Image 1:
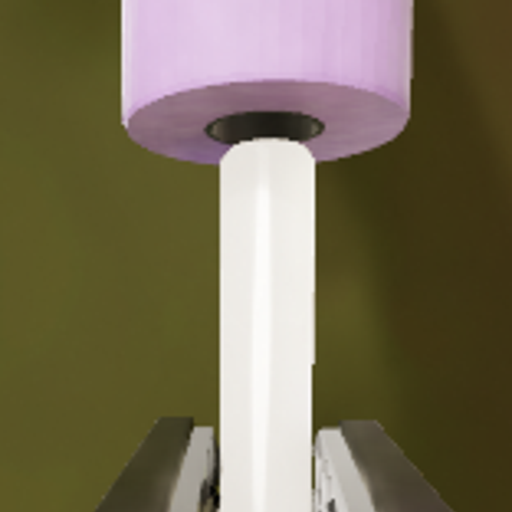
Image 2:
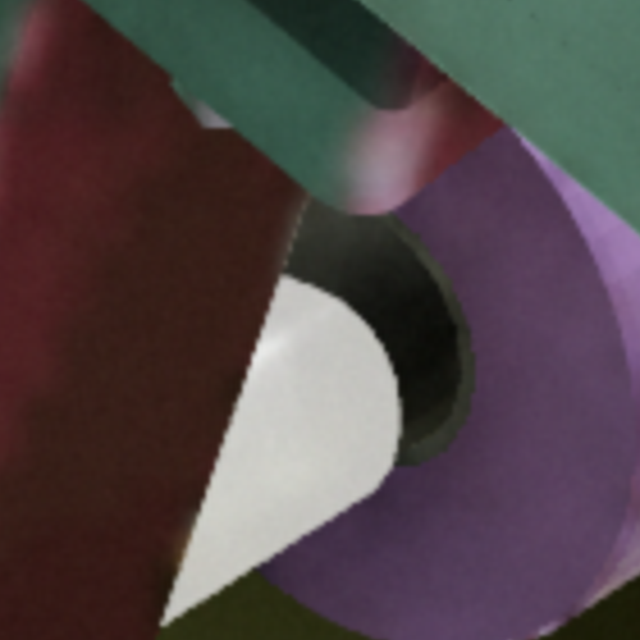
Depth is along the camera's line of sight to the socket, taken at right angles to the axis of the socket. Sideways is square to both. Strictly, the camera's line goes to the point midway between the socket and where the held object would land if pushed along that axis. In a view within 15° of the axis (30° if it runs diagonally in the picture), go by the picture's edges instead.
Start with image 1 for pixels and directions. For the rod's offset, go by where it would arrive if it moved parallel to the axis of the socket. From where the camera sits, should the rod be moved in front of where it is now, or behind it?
in front

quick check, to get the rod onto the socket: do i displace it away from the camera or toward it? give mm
toward the camera, 1.7 mm

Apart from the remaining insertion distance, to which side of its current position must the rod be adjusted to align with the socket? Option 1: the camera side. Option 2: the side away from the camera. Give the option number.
1
